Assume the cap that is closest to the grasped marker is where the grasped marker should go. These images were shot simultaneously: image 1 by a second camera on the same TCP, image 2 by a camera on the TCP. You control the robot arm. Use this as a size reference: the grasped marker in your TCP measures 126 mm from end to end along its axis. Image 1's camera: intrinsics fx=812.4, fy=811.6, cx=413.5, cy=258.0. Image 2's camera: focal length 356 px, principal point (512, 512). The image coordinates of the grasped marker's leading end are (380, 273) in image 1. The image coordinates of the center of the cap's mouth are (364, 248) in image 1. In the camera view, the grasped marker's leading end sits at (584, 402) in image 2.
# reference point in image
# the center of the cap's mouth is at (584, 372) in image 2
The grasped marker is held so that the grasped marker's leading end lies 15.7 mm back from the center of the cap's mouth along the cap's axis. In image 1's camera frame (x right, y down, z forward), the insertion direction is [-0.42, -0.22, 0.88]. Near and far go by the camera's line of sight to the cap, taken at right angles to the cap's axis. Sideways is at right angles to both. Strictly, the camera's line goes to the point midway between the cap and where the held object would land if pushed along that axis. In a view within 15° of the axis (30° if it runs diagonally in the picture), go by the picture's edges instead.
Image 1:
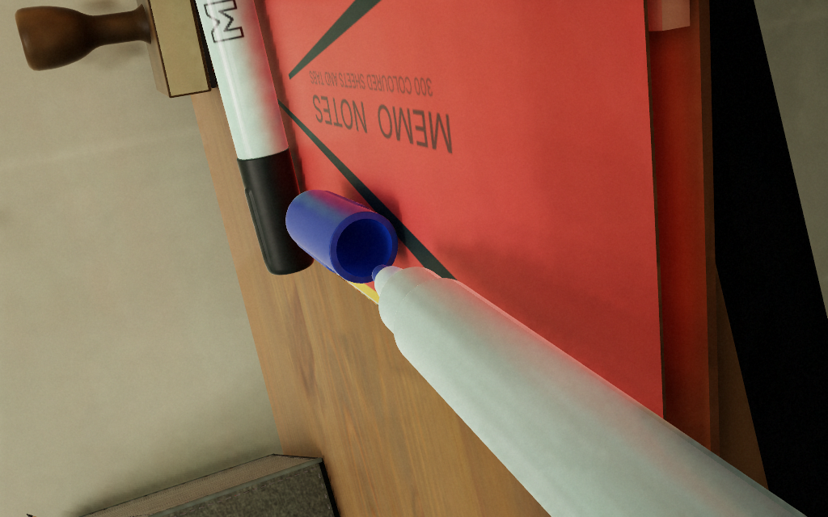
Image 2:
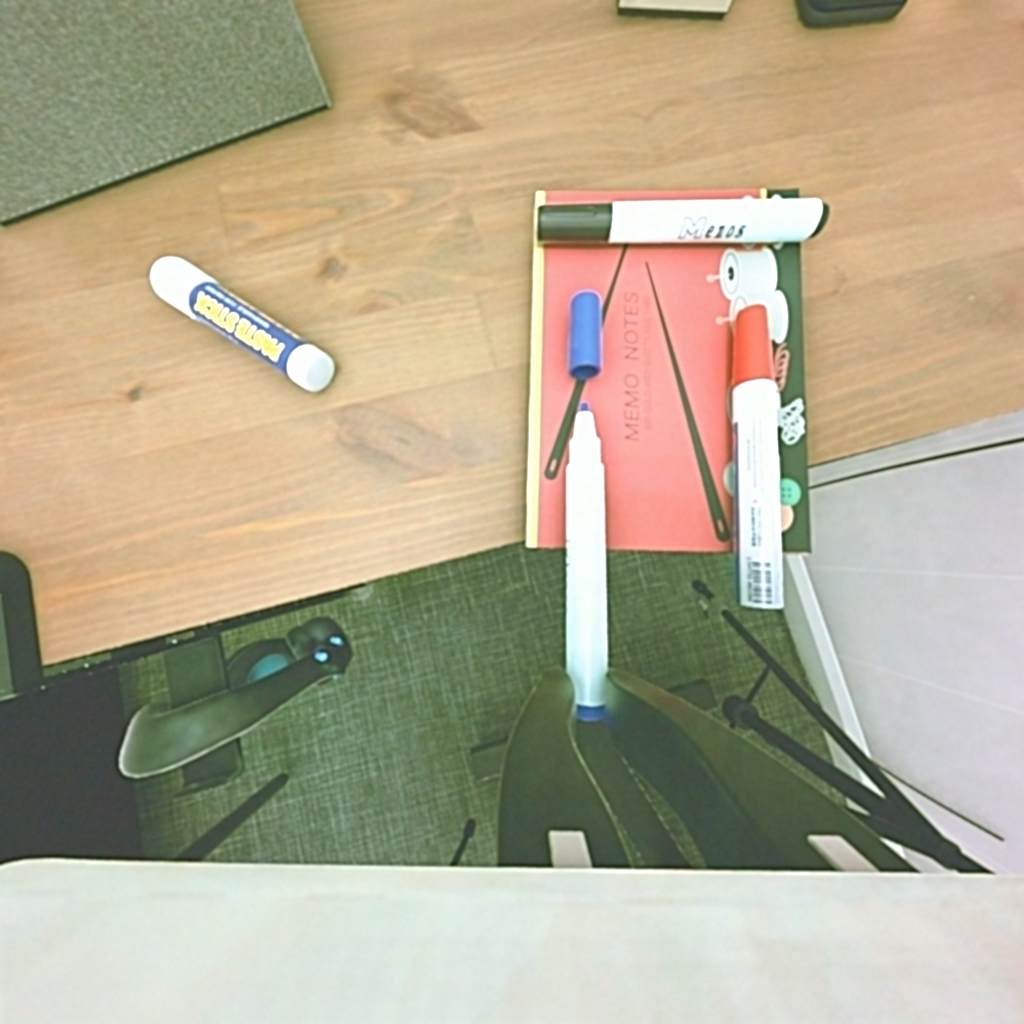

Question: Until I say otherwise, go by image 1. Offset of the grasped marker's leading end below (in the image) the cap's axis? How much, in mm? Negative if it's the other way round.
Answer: 2.7

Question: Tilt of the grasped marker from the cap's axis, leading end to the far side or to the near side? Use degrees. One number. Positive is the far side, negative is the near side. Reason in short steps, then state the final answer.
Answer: If it were straight, the grasped marker would be seen about 27° from end-on
It's seen about 24° from end-on
Its back end leans 27 - 24 = 3° to the near side, so its leading end points to the far side
=> 3

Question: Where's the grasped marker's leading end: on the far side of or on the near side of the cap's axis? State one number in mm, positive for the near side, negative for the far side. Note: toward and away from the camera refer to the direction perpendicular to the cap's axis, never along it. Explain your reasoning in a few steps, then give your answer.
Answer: Image 1: leading end at (380, 273), cap at (364, 248)
Image 2: leading end at (584, 402), cap at (584, 372)
Let g be the gap along the axis, d the offset away from image 1's camera, and s the offset downward in image 1
s ≈ 2.7 mm
In image 1 it looks 4.9 mm out along the axis: 0.42 g + 0.91 d - 0.02 s = 4.9
In image 2 it looks 12.5 mm out along the axis: 0.89 g + 0.26 d - 0.38 s = 12.5
Solving: g = 15.7 mm, d = -1.8 mm
=> 1.8

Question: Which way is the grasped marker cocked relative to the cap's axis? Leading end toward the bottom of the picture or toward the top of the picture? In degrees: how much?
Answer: Up, 3°

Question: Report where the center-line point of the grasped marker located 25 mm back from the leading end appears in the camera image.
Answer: (428, 314)

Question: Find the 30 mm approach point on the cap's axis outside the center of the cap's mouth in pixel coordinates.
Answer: (428, 285)

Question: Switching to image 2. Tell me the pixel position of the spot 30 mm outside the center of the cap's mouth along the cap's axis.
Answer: (583, 436)

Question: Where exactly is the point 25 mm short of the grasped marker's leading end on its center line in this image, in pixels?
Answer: (584, 457)

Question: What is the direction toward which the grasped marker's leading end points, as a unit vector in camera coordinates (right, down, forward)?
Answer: [0.03, -0.98, 0.18]

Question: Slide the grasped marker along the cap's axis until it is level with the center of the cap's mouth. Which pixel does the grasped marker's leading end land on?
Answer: (584, 368)

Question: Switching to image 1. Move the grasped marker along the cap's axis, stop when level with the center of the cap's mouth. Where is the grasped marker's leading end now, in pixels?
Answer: (350, 254)
